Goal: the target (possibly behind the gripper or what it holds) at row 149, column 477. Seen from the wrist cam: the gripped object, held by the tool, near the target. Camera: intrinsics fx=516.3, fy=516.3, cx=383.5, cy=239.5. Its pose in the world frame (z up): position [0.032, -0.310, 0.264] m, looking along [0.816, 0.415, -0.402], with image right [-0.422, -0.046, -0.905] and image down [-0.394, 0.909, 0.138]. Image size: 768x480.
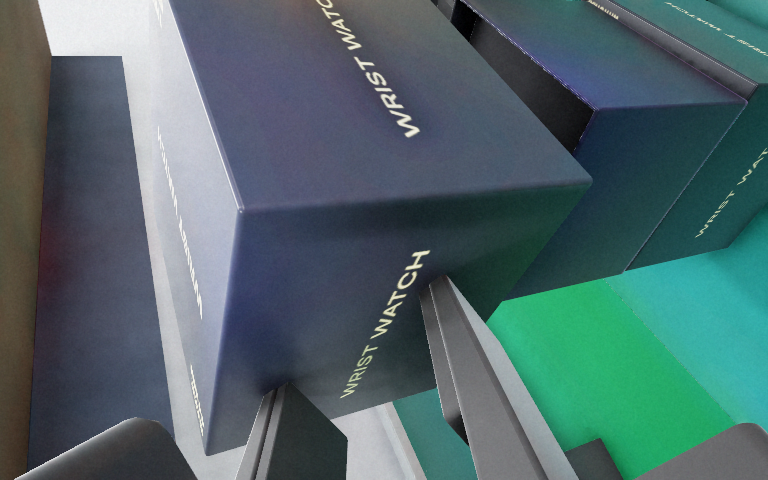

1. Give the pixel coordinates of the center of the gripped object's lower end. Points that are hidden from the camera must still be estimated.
(422, 190)
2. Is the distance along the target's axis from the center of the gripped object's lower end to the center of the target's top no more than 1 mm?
no
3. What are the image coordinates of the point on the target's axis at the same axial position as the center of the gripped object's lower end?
(380, 157)
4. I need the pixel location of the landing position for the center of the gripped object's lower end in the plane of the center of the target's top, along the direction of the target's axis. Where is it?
(528, 178)
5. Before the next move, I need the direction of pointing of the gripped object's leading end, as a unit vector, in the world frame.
[0.06, 0.06, -1.00]
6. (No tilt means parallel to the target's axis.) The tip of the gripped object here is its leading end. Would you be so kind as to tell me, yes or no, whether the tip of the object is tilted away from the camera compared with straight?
Yes
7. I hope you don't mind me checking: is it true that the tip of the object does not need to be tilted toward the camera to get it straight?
No
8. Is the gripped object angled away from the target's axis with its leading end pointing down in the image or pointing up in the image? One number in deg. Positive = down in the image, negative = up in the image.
2
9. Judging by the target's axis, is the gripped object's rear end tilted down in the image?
no
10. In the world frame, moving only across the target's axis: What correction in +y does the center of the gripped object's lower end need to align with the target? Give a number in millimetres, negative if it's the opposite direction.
-2
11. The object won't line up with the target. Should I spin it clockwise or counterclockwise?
Spin it 5° counterclockwise.
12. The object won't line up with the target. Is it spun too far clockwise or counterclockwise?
It's spun 5° too far clockwise.
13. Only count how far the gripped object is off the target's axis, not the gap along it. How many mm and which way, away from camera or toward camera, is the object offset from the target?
30 mm toward the camera.
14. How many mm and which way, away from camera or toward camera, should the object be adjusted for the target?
30 mm away from the camera.
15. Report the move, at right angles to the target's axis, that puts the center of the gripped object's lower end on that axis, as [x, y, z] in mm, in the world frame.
[32.0, -2.1, 0.0]
